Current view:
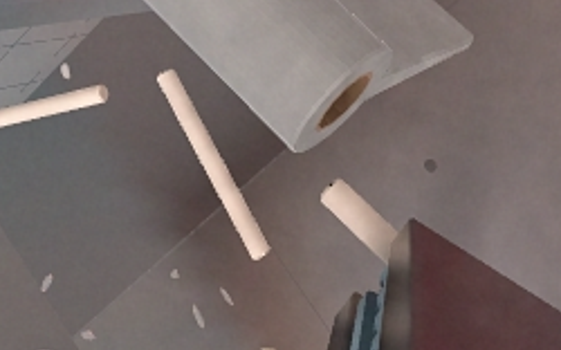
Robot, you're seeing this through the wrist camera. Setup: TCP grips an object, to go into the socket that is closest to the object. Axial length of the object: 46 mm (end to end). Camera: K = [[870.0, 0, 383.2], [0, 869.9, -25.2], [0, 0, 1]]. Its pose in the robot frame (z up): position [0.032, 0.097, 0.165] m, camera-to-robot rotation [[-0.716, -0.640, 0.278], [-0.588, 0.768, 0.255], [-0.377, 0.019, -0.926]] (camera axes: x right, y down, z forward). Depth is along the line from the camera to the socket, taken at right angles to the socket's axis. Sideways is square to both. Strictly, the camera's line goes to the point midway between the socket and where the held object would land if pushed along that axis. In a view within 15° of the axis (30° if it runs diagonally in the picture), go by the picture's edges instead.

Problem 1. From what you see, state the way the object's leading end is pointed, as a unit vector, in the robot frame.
[1.00, 0.04, -0.01]
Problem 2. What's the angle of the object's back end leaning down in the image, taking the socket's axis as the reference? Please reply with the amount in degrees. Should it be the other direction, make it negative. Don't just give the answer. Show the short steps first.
Leading end at (329, 187)
10 mm back along its center line: (381, 238)
If it were straight, that would be at (380, 239)
The difference has a component of 2.2 px up in the image
At about 7.52 px/mm, that's 2.2 / 7.52 = 0.3 mm
Its back end leans asin(0.3 / 10) = 2° that way, so its leading end points down in the image
Final answer: -2
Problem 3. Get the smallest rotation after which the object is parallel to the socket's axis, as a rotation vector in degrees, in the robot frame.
[0, -1, -2]
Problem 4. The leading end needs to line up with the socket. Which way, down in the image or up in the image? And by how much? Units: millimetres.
Up, 10.0 mm
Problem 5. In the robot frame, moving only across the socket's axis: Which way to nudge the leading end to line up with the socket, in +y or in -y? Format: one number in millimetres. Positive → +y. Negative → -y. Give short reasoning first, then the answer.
Move down in the image ≈ -10.0 mm, along [0.00, 0.90, 0.44]
Move away from the camera ≈ -1.9 mm, along [0.00, 0.44, -0.90]
y: -10.0 × 0.9 + -1.9 × 0.44 = -9.8 mm
Final answer: -9.8
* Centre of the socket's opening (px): (344, 101)
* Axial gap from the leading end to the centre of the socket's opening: 6.5 mm
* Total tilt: 2°
